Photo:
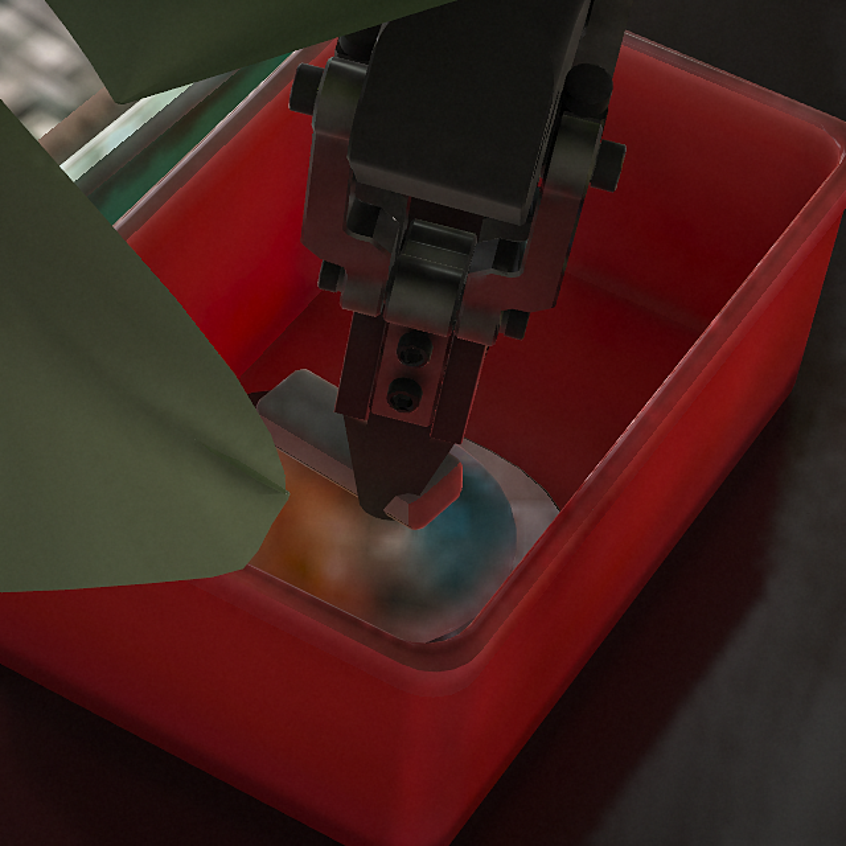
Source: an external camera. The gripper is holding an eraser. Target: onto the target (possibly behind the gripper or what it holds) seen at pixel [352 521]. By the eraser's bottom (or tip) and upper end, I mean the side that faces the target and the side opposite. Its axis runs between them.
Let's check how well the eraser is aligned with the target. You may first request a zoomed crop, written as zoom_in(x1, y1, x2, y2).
zoom_in(150, 260, 630, 740)
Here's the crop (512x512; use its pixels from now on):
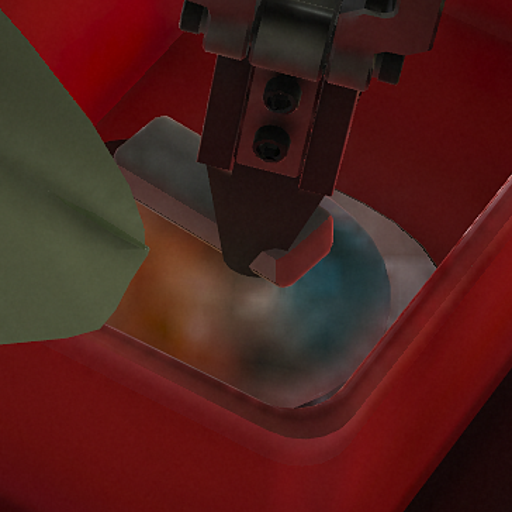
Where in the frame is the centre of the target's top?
(216, 279)
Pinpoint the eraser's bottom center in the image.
(222, 221)
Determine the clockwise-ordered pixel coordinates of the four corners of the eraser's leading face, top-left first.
(110, 190), (161, 148), (336, 252), (286, 297)
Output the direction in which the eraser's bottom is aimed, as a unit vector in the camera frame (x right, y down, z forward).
[-0.01, 0.71, 0.70]
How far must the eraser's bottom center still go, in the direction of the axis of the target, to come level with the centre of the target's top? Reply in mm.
13.0 mm
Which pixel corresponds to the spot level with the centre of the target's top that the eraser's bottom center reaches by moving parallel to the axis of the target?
(218, 277)
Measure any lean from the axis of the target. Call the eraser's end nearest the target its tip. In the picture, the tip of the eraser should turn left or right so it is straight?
left
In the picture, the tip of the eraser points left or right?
right
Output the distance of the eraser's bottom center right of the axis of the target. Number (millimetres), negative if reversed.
0.4
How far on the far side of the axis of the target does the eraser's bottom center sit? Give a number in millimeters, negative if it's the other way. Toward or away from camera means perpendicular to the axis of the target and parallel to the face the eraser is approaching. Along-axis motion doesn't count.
0.3
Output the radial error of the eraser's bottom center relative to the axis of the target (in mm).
0.5 mm
